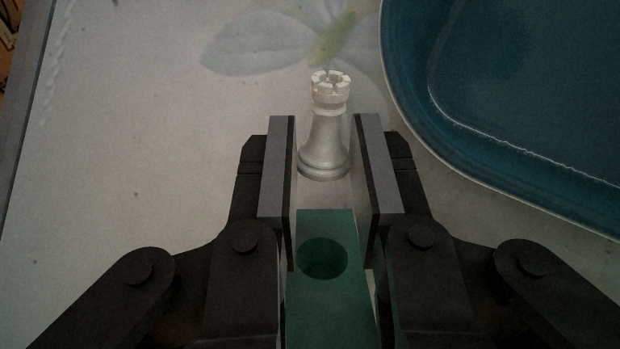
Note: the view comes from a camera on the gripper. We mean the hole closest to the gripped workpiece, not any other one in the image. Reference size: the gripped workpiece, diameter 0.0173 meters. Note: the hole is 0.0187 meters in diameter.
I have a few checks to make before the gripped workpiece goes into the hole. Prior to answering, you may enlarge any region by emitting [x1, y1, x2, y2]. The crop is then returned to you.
[180, 0, 460, 280]
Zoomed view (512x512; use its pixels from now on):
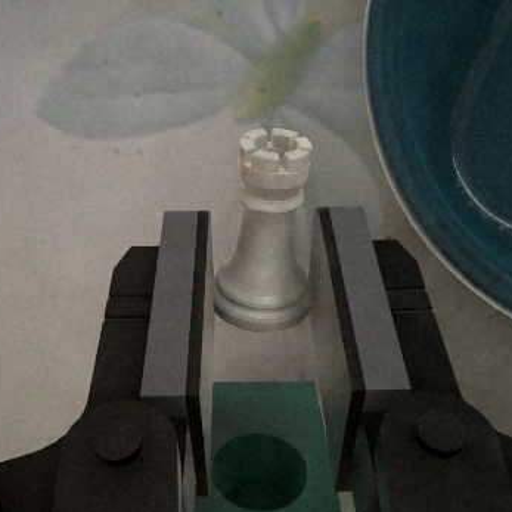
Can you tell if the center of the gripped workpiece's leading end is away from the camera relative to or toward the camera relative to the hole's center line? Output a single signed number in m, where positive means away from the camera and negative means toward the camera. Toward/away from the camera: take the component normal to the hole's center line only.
+0.0073
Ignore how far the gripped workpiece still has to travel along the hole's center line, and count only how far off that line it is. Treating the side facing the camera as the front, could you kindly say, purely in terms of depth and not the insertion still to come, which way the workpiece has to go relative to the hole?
Toward the front
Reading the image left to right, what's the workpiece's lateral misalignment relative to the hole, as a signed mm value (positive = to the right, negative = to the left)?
-2.7 mm
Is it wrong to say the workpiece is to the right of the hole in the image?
Yes
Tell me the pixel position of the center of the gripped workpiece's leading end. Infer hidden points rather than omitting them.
(259, 302)
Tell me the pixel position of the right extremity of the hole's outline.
(307, 475)
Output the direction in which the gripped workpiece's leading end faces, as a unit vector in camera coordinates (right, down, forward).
[-0.06, 0.78, 0.63]
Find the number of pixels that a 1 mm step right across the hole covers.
5.2
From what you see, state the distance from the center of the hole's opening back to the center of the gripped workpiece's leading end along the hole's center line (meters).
0.0349
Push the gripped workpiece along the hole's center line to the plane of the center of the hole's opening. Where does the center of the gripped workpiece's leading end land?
(248, 440)
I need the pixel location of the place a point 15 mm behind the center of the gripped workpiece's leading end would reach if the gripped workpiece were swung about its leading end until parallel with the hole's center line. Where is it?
(266, 225)
